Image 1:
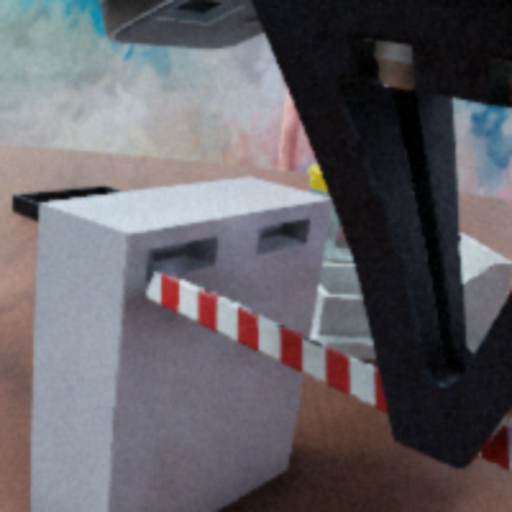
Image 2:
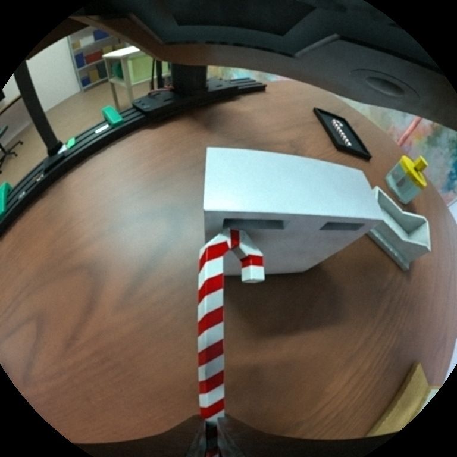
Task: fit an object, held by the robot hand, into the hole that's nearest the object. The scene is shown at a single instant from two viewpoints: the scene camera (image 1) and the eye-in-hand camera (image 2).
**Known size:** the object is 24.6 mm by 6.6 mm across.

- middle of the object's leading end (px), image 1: (160, 285)
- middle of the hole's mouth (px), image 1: (183, 258)
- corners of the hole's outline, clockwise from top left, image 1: (148, 250), (218, 236), (215, 265), (145, 282)
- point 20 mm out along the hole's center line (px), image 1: (247, 280)
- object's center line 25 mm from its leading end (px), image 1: (239, 322)
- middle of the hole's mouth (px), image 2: (256, 224)
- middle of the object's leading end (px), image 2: (232, 232)
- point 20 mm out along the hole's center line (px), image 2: (262, 276)
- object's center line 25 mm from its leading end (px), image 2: (233, 296)
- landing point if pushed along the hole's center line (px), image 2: (232, 230)
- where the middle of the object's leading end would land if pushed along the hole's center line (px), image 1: (157, 284)
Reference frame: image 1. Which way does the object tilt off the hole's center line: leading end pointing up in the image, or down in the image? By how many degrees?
3 degrees up
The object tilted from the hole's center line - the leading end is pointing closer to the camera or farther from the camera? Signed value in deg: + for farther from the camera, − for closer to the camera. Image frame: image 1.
0
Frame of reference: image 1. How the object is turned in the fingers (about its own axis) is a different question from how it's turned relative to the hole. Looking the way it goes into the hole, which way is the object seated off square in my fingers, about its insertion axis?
Clockwise
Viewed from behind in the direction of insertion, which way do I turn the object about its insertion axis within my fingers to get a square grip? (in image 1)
Anticlockwise
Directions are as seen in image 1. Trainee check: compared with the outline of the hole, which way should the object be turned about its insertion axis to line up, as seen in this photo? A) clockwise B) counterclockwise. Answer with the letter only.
B
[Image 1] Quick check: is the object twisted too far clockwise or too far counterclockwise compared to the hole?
clockwise
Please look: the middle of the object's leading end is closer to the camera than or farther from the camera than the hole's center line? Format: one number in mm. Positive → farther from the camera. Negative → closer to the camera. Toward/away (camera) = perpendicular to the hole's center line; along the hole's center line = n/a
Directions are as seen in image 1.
-5.9
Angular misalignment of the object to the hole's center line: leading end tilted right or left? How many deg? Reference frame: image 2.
2 degrees right
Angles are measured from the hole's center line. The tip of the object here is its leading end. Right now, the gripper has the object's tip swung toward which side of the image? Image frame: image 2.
Right
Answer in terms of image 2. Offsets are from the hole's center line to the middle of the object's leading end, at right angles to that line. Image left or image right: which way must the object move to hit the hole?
Image right
